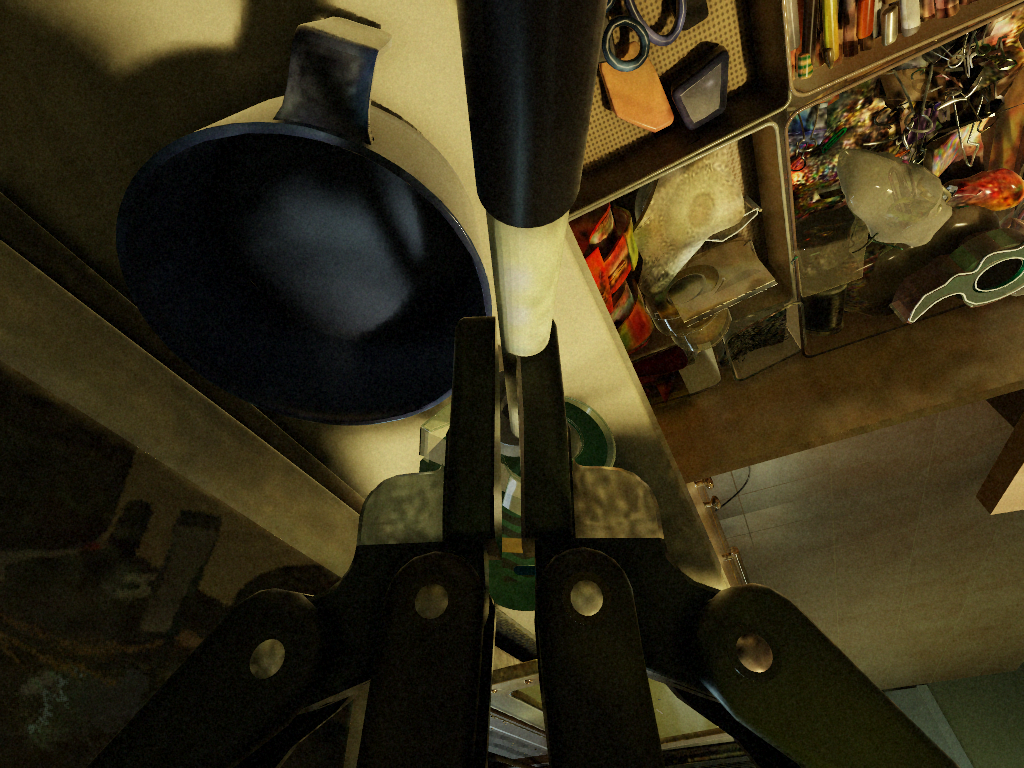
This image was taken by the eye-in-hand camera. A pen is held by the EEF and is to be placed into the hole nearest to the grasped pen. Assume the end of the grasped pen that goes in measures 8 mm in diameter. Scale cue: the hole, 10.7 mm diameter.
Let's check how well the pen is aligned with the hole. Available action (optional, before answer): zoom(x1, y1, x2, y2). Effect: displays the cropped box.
zoom(450, 350, 590, 490)
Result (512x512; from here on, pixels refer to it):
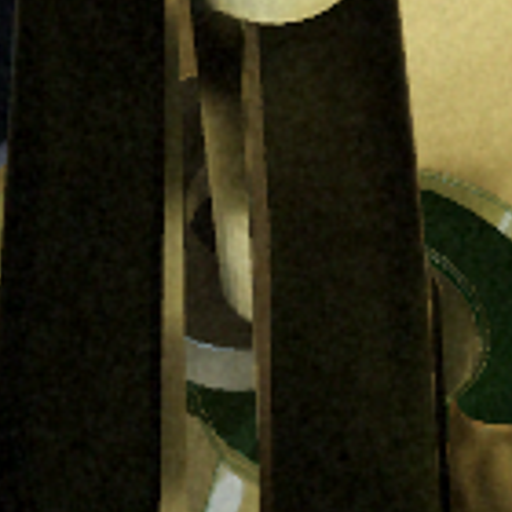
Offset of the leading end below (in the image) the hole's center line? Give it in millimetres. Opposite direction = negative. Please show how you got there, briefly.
Leading end at (266, 281), hole at (244, 204)
Gap along the axis ≈ 7.5 mm
Pushed straight in, it lands at (264, 293)
Its miss has a component of 88.6 px toward the bottom of the picture
Scale that way ≈ 10.68 px/mm
Offset = 88.6 / 10.68 = 8.3 mm
Answer: 8.3
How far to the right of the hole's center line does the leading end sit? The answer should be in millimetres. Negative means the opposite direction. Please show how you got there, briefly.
Leading end at (266, 281), hole at (244, 204)
Gap along the axis ≈ 7.5 mm
Pushed straight in, it lands at (264, 293)
Its miss has a component of 19.7 px right
Scale that way ≈ 10.8 px/mm
Offset = 19.7 / 10.8 = 1.8 mm
Answer: 1.8
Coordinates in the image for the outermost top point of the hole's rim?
(243, 148)
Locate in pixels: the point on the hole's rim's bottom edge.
(244, 262)
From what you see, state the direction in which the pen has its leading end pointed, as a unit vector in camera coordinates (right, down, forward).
[0.02, 0.27, 0.96]
